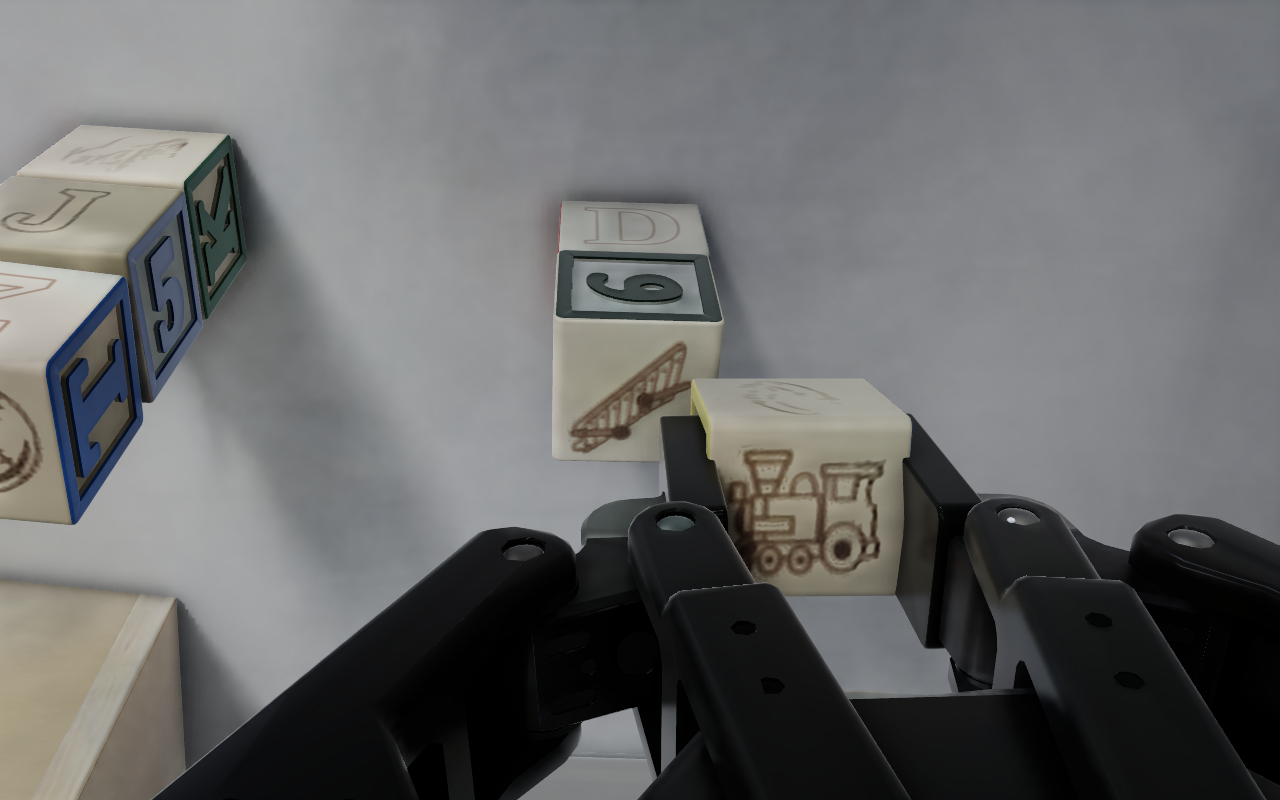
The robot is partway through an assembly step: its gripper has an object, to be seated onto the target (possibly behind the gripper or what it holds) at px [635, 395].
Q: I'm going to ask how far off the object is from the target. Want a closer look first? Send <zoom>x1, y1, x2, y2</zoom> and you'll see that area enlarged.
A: <zoom>330, 0, 1090, 760</zoom>
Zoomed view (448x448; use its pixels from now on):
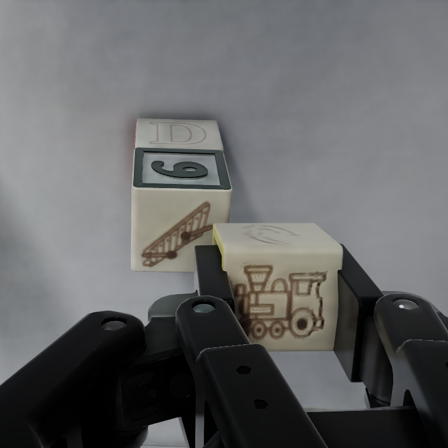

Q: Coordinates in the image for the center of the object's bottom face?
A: (262, 268)

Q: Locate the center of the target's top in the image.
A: (180, 233)

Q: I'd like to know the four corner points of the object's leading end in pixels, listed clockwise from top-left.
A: (212, 222), (314, 222), (309, 312), (210, 313)

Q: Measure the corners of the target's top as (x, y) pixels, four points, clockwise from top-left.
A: (131, 187), (233, 190), (223, 274), (130, 272)

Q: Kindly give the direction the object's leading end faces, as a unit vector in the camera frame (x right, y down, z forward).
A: [-0.04, -0.23, 0.97]

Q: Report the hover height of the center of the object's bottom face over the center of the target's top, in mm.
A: 12.0 mm

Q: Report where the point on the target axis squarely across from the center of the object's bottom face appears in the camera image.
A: (181, 254)

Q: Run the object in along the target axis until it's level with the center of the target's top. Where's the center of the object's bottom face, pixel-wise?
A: (256, 246)

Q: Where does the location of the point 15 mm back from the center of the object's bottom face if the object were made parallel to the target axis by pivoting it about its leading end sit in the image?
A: (270, 300)

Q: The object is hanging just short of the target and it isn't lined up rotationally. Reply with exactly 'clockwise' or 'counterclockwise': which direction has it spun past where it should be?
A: counterclockwise

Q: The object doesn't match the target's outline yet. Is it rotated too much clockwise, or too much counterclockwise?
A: It's rotated too much counterclockwise.

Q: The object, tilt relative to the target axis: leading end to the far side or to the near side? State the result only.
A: far side

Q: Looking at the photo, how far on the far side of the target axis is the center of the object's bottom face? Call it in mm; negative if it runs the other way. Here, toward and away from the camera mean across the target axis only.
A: 9.7

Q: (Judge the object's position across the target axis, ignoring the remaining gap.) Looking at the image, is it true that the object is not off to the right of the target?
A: No
